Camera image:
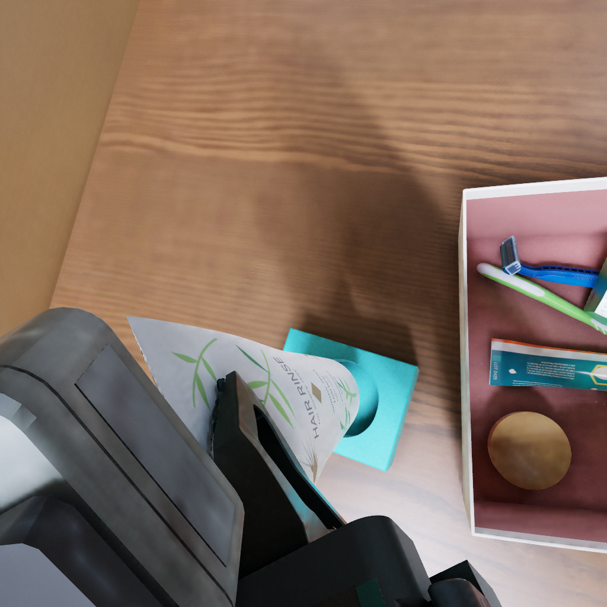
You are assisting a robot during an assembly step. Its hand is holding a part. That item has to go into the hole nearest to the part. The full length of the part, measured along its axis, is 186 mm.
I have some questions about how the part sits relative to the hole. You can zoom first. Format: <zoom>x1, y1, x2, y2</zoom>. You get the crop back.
<zoom>180, 270, 400, 490</zoom>
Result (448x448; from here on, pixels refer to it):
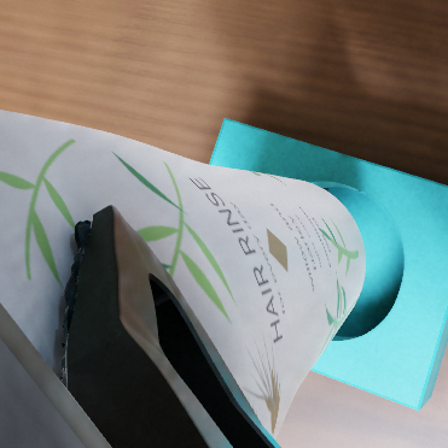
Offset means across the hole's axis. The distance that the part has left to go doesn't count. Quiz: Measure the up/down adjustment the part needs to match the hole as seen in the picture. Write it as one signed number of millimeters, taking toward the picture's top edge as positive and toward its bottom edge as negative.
+0.7 mm
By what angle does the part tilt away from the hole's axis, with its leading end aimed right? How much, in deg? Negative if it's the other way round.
-3
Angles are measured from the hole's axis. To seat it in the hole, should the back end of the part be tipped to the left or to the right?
left
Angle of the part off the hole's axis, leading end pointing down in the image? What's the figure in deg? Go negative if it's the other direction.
-5
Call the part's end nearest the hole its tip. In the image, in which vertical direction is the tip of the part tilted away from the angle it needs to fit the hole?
Up
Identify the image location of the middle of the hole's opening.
(328,259)
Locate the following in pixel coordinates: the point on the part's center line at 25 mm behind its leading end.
(269,266)
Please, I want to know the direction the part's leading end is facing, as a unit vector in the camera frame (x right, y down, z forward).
[0.22, 0.12, 0.97]
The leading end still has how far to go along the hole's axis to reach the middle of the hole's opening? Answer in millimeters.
Unclear when looking along the axis: roughly 8 to 44 mm. A look from the side would help.
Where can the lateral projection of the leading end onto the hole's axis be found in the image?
(307,257)
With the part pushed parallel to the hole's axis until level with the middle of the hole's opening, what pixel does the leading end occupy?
(307,261)
